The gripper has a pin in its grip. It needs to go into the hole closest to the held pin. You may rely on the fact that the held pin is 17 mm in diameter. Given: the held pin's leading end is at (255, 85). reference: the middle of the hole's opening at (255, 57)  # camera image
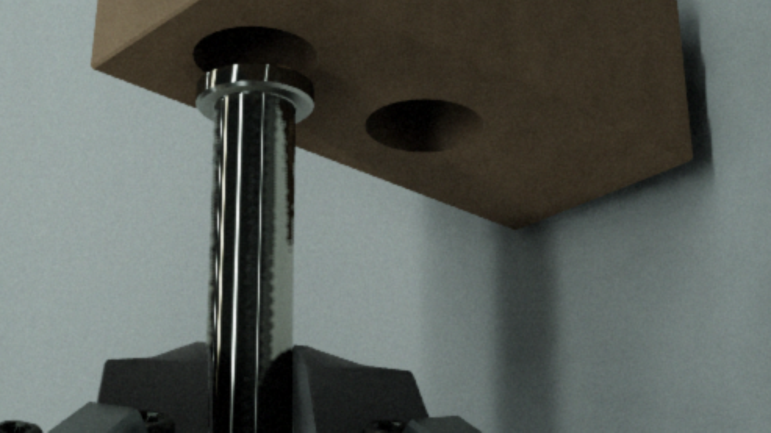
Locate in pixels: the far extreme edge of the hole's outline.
(254, 87)
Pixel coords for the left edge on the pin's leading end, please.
(196, 83)
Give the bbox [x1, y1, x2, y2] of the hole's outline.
[193, 26, 318, 87]
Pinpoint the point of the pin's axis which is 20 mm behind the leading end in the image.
(252, 216)
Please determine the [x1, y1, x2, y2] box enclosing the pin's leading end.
[196, 60, 314, 108]
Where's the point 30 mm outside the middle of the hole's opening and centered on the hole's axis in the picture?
(246, 253)
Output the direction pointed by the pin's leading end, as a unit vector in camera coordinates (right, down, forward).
[0.03, -0.88, 0.46]
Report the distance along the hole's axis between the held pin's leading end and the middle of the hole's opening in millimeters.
2 mm
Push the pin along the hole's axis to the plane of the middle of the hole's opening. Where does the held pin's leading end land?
(255, 70)
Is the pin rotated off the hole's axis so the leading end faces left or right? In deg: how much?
1° left
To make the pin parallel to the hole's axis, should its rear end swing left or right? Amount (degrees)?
1° left
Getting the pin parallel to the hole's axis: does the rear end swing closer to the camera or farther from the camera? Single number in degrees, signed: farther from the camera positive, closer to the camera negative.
-4
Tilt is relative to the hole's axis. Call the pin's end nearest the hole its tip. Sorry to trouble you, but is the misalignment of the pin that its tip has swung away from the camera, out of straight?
No
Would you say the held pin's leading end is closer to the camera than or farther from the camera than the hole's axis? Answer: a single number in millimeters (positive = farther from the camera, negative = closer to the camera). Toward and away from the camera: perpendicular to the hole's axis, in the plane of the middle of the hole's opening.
4
